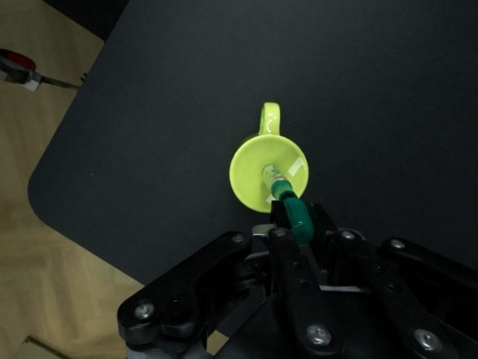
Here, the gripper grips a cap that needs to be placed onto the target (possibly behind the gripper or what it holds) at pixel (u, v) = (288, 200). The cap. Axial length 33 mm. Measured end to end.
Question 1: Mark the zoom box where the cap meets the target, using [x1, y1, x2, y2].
[240, 150, 340, 250]
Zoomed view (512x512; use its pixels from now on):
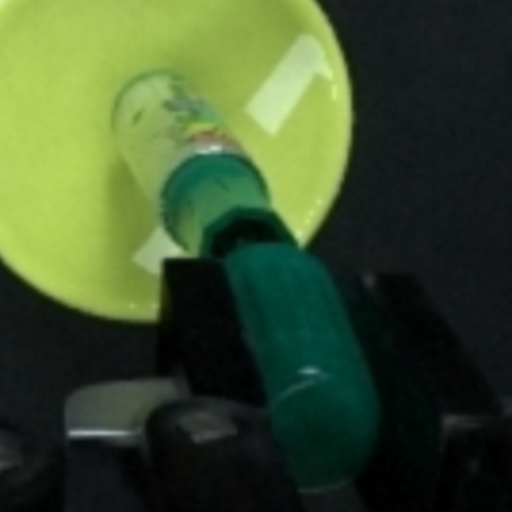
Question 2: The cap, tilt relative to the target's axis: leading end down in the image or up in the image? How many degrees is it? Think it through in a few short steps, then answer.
Leading end at (266,308)
30 mm back along its center line: (307,423)
If it were straight, that would be at (316,390)
The difference has a component of 33.5 px down in the image
At about 9.44 px/mm, that's 33.5 / 9.44 = 3.5 mm
Its back end leans asin(3.5 / 30) = 7° that way, so its leading end points up in the image
Answer: up, 7°
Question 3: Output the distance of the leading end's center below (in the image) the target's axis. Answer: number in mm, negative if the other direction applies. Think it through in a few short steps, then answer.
Leading end at (266,308), target at (247,255)
Gap along the axis ≈ 6.2 mm
Pushed straight on, it lands at (257,294)
Its miss has a component of 38.7 px down in the image
Scale that way ≈ 7.75 px/mm
Offset = 38.7 / 7.75 = 5.0 mm
Answer: 5.0
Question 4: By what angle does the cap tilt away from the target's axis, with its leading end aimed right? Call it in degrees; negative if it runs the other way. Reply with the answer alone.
1
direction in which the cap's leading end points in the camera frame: [0.04, -0.29, 0.96]
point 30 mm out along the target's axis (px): (292,325)
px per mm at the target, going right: 8.0
